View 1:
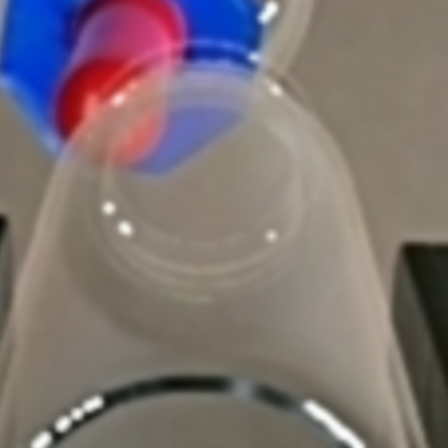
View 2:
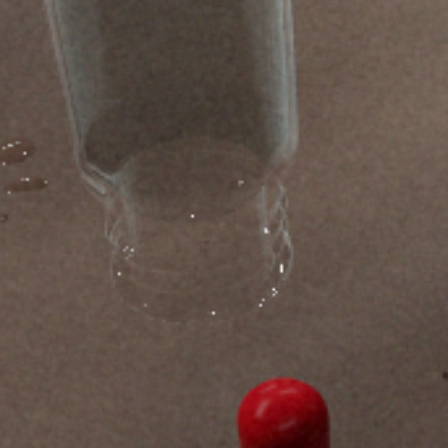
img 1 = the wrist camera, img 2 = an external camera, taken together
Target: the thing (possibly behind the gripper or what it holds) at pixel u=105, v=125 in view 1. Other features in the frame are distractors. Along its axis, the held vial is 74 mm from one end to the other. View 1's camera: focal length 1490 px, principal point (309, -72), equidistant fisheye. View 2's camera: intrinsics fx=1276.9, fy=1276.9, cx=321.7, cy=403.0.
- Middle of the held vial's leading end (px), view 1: (202, 153)
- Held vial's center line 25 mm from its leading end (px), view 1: (201, 246)
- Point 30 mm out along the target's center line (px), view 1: (82, 218)
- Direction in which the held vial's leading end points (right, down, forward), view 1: [-0.06, -0.16, 0.99]
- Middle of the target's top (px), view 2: (281, 393)
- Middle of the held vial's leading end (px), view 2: (202, 269)
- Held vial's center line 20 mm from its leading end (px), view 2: (185, 135)
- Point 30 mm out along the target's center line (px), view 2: (265, 210)
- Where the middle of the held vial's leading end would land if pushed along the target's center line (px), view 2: (215, 365)
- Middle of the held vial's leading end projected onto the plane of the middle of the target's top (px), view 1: (204, 107)
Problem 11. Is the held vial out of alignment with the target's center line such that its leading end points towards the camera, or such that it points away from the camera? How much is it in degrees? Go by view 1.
0°
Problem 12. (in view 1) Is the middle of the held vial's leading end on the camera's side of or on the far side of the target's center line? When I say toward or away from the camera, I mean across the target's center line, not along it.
Camera's side
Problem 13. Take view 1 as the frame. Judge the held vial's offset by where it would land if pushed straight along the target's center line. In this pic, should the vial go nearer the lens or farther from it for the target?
Farther
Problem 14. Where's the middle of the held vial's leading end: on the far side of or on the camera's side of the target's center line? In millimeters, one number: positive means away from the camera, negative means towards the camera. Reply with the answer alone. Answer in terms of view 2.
+7
